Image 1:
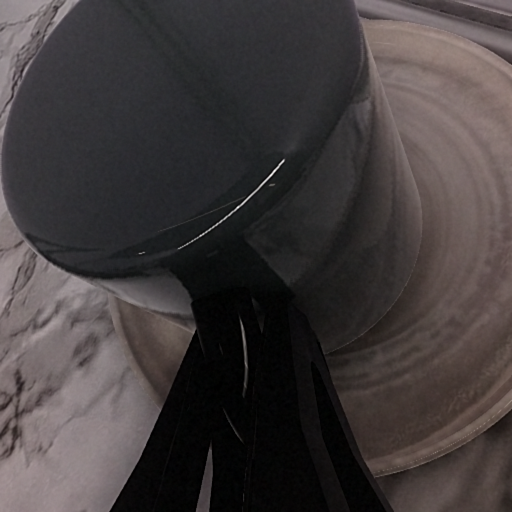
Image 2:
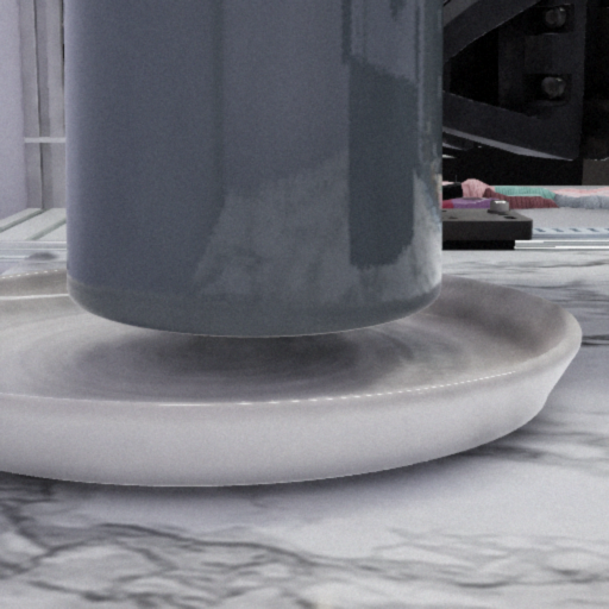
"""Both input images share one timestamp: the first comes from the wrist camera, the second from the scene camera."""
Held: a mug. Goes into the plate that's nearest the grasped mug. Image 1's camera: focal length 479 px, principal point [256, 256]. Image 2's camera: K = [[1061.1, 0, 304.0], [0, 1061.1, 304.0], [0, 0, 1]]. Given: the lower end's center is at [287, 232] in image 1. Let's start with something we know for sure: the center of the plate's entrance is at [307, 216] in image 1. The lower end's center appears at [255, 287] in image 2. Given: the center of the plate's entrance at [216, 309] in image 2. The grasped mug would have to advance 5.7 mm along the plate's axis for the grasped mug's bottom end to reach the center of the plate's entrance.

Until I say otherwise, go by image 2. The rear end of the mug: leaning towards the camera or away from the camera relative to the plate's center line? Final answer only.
Towards
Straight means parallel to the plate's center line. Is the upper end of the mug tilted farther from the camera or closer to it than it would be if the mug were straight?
closer
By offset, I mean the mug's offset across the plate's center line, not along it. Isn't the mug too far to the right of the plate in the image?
Yes
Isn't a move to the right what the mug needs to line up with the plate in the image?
No
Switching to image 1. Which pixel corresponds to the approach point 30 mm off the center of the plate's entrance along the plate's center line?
[284, 181]
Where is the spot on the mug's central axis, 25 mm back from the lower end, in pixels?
[260, 203]
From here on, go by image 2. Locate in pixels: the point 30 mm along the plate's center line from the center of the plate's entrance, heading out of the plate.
[215, 194]
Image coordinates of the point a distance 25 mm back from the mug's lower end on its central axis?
[255, 192]
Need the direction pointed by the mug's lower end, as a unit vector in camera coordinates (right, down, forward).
[-0.01, 0.97, 0.25]
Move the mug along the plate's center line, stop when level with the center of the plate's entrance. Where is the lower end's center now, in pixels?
[255, 309]
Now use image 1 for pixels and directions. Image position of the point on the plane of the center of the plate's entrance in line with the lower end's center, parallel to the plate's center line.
[291, 237]
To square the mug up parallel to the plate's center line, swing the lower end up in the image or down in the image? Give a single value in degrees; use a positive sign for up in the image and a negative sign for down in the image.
2
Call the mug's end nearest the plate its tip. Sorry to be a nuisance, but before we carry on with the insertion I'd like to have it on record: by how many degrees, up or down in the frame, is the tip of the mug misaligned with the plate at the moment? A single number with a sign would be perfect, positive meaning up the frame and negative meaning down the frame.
-2°
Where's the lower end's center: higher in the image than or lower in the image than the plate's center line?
Lower
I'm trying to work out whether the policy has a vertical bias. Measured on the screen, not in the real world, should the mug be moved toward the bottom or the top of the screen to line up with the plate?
Top
